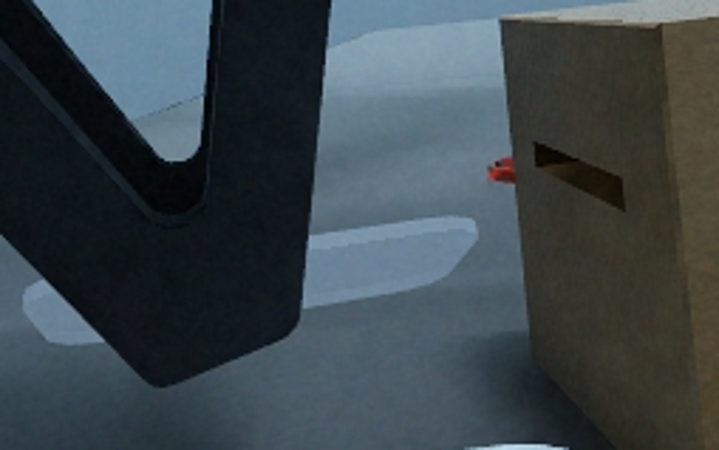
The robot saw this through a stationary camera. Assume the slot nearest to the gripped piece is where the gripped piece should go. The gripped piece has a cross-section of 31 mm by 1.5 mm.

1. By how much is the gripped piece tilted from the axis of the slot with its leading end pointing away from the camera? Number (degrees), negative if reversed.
1

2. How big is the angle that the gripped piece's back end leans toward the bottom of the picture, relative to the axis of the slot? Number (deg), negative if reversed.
-1

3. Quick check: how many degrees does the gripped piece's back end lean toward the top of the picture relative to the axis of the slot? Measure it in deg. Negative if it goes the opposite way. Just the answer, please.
1

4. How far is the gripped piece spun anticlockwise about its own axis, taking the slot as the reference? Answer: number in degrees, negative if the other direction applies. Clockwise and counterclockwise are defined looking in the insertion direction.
26

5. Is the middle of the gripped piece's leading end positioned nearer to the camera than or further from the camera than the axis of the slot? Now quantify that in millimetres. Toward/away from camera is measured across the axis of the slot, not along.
3 mm nearer

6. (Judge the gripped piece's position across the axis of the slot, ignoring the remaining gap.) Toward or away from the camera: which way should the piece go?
Away from the camera

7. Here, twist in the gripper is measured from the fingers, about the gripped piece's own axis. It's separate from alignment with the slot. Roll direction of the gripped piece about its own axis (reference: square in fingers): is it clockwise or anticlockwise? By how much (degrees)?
27° anticlockwise
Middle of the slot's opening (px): (573, 172)
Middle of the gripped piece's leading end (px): (461, 251)
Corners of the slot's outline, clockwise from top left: (533, 140), (622, 177), (625, 212), (535, 167)
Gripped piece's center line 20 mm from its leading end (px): (293, 278)
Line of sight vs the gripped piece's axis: 77°

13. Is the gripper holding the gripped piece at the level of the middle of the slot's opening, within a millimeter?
No
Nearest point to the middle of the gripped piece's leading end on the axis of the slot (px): (448, 192)
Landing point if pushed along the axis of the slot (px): (591, 227)
